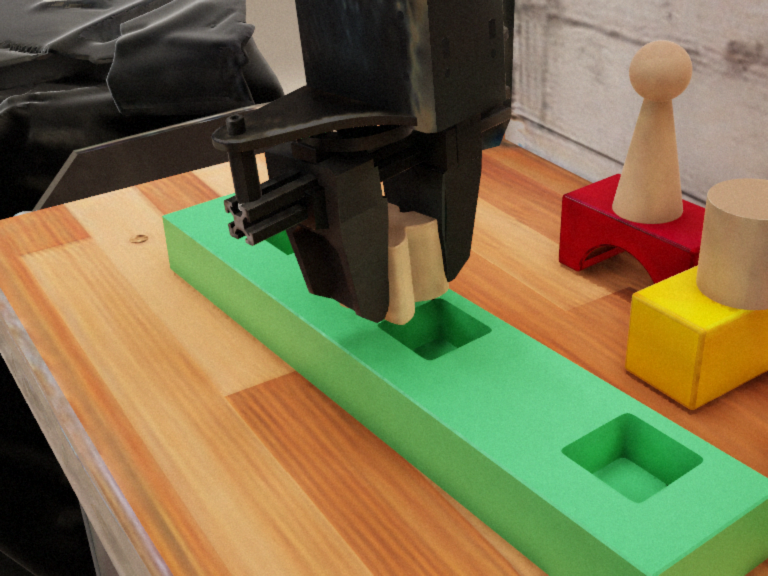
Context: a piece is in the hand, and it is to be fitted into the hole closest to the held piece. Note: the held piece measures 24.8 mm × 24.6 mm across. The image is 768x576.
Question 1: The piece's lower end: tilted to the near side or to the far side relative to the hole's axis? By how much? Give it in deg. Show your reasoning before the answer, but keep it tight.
Lower end at [395, 297]
10 mm back along its center line: [391, 268]
If it were straight, that would be at [394, 268]
The difference has a component of 0.2 px to the far side
At about 1.66 px/mm, that's 0.2 / 1.66 = 0.1 mm
Its top leans asin(0.1 / 10) = 1° that way, so its lower end points to the near side
Final answer: near side, 1°

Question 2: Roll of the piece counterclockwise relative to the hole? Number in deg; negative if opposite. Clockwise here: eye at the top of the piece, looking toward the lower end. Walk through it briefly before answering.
Across its lower end, its midline runs from [363, 287] to [428, 307]
Matched to the hole, that would run from [370, 283] to [420, 312]
So it's rolled about 14° counterclockwise
Final answer: 14

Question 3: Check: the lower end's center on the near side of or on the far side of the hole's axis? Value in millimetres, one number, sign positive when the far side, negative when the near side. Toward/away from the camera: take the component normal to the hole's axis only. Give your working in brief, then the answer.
Lower end at [395, 297], hole at [434, 327]
Gap along the axis ≈ 11.3 mm
Pushed straight in, it lands at [396, 329]
Its miss has a component of 0.8 px to the near side
Scale that way ≈ 1.77 px/mm
Offset = 0.8 / 1.77 = 0.5 mm
Final answer: -0.5

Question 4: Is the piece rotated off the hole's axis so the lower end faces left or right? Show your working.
Lower end at [395, 297]
10 mm back along its center line: [391, 268]
If it were straight, that would be at [394, 268]
The difference has a component of 2.5 px left
At about 3.41 px/mm, that's 2.5 / 3.41 = 0.7 mm
Its top leans asin(0.7 / 10) = 4° that way, so its lower end points right
Final answer: right

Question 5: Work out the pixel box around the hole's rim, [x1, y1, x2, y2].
[374, 296, 495, 362]

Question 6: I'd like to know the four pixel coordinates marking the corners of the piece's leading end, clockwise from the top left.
[337, 305], [388, 270], [452, 289], [402, 327]

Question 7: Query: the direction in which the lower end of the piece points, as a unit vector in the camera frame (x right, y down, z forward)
[0.11, 0.87, 0.49]

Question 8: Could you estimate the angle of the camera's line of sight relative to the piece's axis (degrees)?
60°

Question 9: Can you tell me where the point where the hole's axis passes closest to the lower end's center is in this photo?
[434, 295]

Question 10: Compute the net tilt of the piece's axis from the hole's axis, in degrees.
4°
